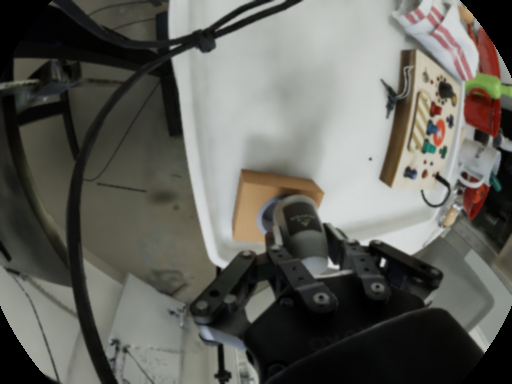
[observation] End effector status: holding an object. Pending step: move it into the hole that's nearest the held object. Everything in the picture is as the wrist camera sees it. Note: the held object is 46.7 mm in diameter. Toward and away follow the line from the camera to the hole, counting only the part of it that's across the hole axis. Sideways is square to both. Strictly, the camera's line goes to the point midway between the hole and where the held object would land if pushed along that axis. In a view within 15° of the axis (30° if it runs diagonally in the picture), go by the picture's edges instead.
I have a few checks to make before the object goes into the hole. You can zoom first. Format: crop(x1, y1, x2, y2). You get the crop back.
crop(230, 180, 370, 320)
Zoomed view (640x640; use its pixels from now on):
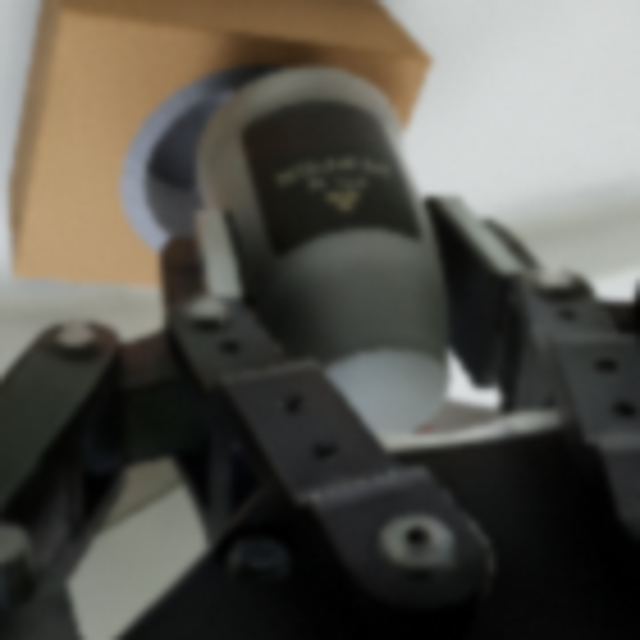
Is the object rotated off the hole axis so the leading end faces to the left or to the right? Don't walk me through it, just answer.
right
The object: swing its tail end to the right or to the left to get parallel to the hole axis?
right
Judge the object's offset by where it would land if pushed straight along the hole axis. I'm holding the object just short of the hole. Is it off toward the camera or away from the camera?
It's off toward the camera.
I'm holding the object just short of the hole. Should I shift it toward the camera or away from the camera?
I should shift it away from the camera.
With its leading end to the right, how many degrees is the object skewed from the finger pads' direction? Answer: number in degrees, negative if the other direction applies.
0
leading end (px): (299, 157)
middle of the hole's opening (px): (242, 174)
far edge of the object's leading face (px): (331, 228)
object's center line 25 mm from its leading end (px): (320, 229)
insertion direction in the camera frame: [-0.14, -0.46, 0.88]
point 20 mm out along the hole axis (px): (266, 226)
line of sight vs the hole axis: 39 degrees
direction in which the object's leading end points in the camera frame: [0.00, -0.48, 0.88]
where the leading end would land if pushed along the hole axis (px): (286, 133)
